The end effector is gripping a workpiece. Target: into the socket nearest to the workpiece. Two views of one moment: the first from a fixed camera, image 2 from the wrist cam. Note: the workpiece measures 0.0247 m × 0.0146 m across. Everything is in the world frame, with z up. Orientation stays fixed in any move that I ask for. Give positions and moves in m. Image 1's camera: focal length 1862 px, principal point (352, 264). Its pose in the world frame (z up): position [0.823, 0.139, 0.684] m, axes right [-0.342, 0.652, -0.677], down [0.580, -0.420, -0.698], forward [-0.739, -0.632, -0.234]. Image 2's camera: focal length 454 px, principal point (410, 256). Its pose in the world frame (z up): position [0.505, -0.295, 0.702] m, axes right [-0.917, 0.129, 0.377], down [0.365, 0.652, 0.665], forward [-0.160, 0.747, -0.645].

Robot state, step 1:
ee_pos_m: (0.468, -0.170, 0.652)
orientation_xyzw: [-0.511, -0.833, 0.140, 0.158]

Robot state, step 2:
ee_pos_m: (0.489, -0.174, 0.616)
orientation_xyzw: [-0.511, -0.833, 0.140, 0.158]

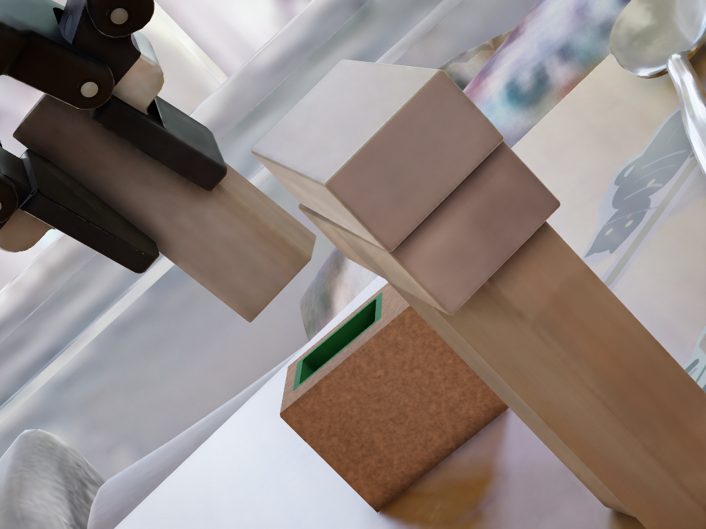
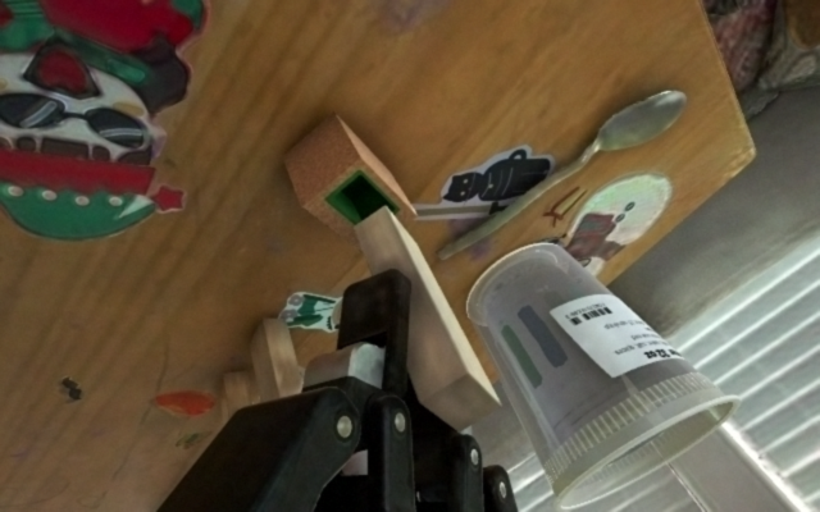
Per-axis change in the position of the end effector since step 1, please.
(0.021, -0.004, -0.036)

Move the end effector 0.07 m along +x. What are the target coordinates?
(0.559, -0.174, 0.616)

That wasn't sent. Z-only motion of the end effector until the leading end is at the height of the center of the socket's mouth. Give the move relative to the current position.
(0.000, 0.000, -0.021)

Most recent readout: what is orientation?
[-0.511, -0.833, 0.140, 0.158]
